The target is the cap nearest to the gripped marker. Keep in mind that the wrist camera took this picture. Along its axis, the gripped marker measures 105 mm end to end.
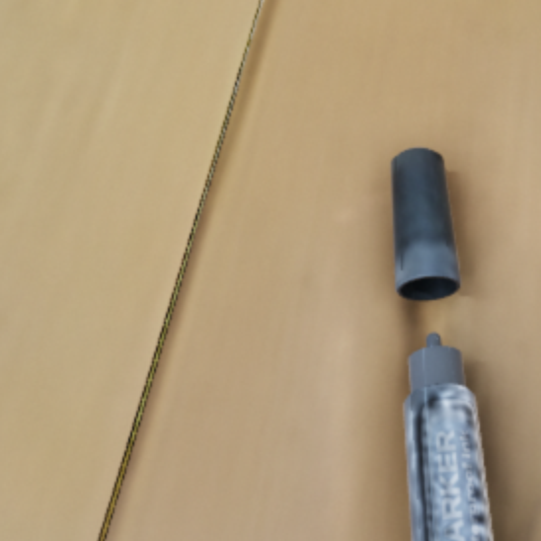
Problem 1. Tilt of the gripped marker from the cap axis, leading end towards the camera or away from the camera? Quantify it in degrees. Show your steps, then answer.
If it were straight, the gripped marker would be seen about 70° from end-on
It's seen about 64° from end-on
Its rear end leans 70 - 64 = 6° towards the camera, so its leading end points away from the camera
So: away, 6°
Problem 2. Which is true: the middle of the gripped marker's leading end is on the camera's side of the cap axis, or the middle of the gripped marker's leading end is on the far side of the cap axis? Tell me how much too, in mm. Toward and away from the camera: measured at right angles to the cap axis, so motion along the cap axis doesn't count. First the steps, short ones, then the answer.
Leading end at (433, 333), cap at (428, 288)
Gap along the axis ≈ 13.4 mm
Pushed straight in, it lands at (428, 288)
Its miss has a component of 0.8 px towards the camera
Scale that way ≈ 1.36 px/mm
Offset = 0.8 / 1.36 = 0.6 mm
So: camera's side, 0.6 mm
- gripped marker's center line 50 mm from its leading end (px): (450, 523)
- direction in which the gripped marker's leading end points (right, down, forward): [-0.10, -0.80, 0.59]
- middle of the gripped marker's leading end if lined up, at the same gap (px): (433, 333)
